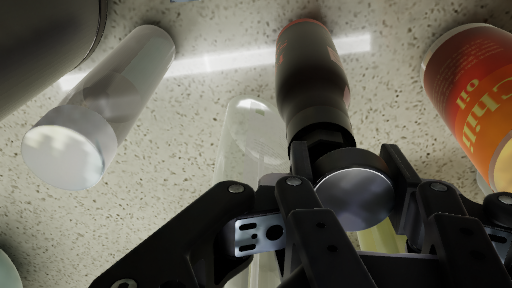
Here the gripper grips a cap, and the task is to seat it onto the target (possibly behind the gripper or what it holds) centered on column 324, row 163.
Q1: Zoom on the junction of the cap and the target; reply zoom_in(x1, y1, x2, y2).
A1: zoom_in(250, 90, 420, 260)
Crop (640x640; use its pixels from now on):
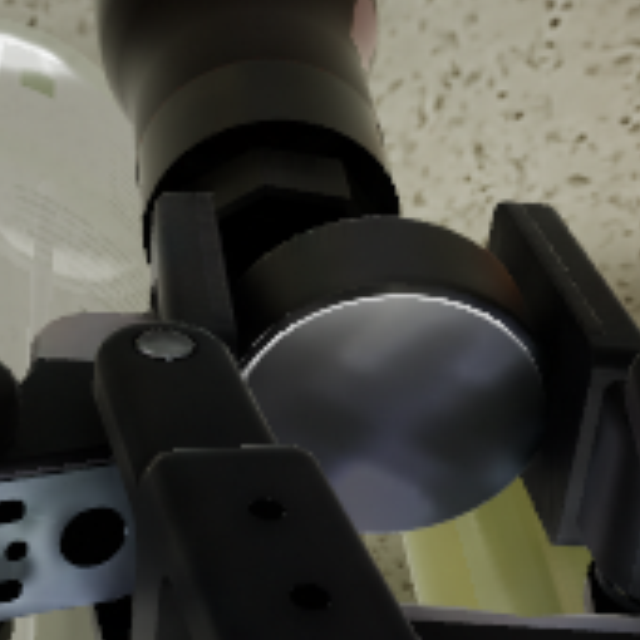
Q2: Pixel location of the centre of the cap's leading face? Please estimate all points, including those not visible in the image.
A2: [367, 341]
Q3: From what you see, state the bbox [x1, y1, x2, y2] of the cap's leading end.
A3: [212, 211, 525, 458]
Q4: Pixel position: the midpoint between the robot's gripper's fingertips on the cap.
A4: [343, 270]
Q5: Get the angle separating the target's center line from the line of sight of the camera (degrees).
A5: 37
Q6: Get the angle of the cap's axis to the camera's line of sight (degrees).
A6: 38
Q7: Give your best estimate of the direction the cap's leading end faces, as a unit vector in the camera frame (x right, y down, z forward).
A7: [0.06, -0.53, 0.85]
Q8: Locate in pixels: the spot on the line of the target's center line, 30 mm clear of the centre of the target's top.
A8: [308, 448]
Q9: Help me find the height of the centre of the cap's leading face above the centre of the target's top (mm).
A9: 22
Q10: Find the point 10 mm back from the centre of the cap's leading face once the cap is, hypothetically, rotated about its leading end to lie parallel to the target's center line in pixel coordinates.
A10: [382, 404]
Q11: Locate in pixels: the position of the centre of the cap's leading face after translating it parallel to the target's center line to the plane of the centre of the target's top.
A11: [339, 227]
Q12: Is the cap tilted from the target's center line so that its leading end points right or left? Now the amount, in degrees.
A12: 0 degrees
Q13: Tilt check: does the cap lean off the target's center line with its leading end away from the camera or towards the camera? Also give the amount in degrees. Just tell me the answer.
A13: 2 degrees away
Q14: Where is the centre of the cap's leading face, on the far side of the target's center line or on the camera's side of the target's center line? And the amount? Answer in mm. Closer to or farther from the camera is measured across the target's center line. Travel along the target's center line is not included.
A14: 6 mm to the camera's side
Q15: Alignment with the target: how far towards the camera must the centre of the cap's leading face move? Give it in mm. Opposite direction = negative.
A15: -6
